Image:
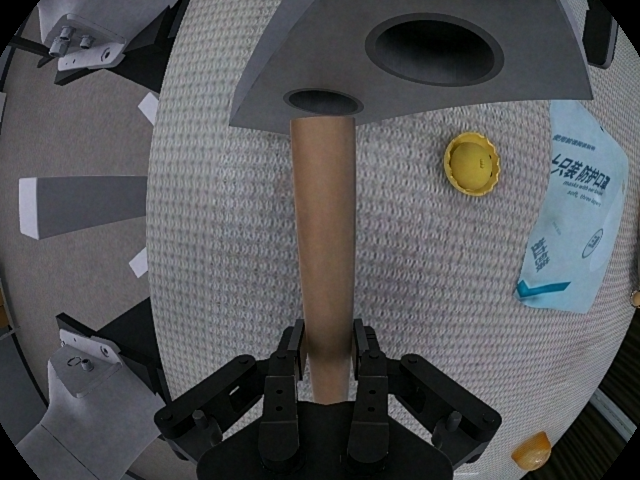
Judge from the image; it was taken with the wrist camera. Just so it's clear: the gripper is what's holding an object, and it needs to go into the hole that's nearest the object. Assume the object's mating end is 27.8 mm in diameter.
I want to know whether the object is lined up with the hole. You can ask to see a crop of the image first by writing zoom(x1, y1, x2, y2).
zoom(130, 0, 490, 360)
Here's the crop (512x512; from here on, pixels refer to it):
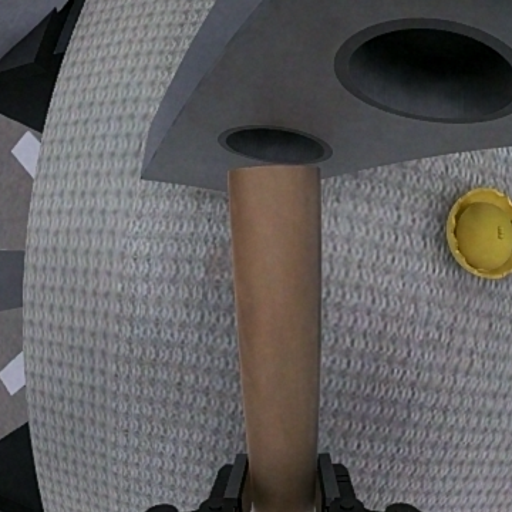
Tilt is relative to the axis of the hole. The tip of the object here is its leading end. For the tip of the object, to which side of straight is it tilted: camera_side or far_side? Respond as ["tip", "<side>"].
["tip", "camera_side"]
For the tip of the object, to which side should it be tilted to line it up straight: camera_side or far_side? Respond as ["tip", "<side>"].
["tip", "far_side"]
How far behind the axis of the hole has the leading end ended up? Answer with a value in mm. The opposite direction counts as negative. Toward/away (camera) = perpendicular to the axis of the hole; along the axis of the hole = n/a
4.7
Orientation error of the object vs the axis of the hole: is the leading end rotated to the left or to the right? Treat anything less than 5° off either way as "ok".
Left
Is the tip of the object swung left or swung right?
It's swung left.
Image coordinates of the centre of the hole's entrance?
(275, 147)
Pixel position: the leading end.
(274, 168)
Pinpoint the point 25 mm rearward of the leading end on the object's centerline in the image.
(277, 249)
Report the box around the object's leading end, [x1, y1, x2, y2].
[227, 165, 320, 172]
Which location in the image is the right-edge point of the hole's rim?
(324, 154)
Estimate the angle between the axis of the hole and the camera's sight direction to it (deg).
71
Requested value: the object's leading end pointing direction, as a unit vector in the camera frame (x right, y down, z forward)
[-0.04, -0.92, -0.40]
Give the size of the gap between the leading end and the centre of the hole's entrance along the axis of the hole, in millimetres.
5.4
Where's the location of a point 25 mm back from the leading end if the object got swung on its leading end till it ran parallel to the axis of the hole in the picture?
(263, 249)
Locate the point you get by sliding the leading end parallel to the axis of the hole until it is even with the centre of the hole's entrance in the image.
(276, 152)
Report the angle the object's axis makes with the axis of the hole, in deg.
15
